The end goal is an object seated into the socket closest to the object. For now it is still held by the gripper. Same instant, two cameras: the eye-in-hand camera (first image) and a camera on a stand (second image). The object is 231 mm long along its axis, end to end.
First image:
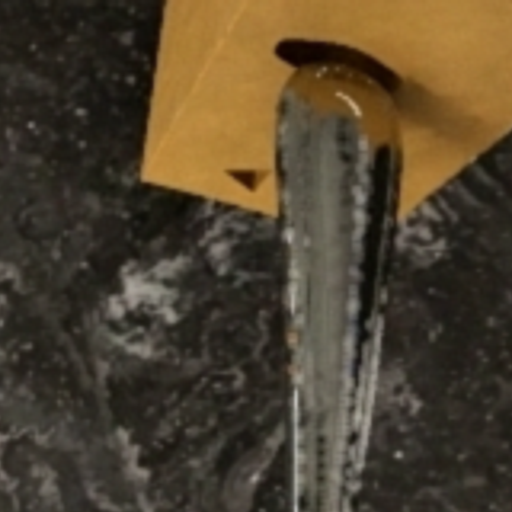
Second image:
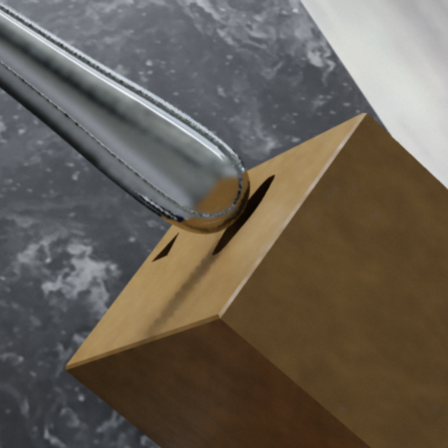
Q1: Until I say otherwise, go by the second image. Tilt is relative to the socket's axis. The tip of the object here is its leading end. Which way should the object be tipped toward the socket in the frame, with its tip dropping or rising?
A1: dropping
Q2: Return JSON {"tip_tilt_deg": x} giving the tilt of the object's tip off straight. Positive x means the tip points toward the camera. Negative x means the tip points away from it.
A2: {"tip_tilt_deg": 4}
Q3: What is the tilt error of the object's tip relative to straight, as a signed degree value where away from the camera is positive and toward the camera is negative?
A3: -4°
